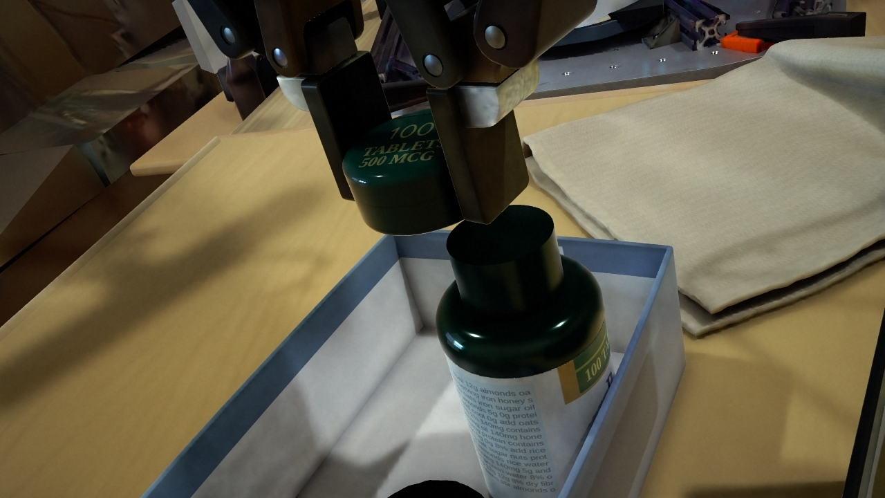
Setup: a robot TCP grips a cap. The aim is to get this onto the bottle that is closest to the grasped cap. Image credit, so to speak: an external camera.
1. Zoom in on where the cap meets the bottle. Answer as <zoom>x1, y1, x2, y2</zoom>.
<zoom>310, 100, 620, 410</zoom>
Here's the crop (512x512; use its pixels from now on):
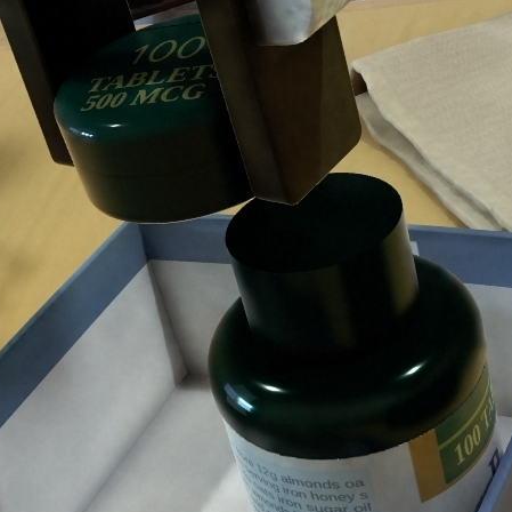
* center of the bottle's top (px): (312, 220)
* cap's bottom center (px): (199, 157)
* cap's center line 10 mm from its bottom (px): (183, 105)
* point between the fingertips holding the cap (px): (204, 158)
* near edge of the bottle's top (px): (328, 267)
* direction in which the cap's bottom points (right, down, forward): [0.27, 0.81, 0.52]
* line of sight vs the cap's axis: 62 degrees
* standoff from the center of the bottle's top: 16 mm
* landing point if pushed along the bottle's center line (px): (223, 239)
